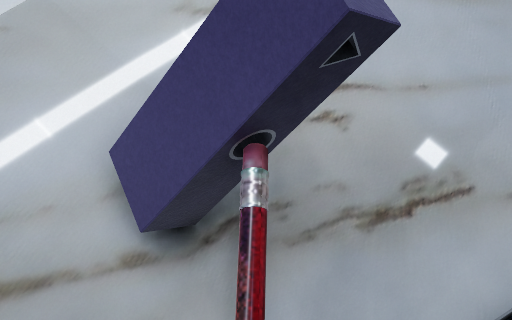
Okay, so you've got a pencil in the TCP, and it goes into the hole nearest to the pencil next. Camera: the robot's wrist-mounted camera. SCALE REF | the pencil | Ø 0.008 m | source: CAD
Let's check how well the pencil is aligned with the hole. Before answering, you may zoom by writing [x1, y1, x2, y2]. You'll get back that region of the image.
[200, 50, 370, 220]
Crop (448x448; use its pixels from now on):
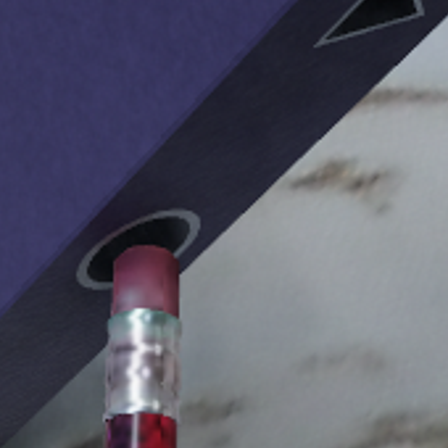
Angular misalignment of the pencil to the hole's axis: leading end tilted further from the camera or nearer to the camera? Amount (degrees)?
6 deg further
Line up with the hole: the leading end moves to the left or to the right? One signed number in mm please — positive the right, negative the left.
-0.5
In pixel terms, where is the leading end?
[147, 256]
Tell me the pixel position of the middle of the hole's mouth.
[139, 250]
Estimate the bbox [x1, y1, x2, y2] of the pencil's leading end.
[114, 242, 180, 271]
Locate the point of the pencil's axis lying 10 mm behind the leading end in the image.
[144, 341]
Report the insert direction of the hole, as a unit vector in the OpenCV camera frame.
[-0.42, -0.82, 0.38]
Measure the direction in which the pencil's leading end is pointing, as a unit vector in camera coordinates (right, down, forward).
[0.03, -0.91, 0.42]
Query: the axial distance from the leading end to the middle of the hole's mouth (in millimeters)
2.1
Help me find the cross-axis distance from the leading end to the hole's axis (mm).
2.2
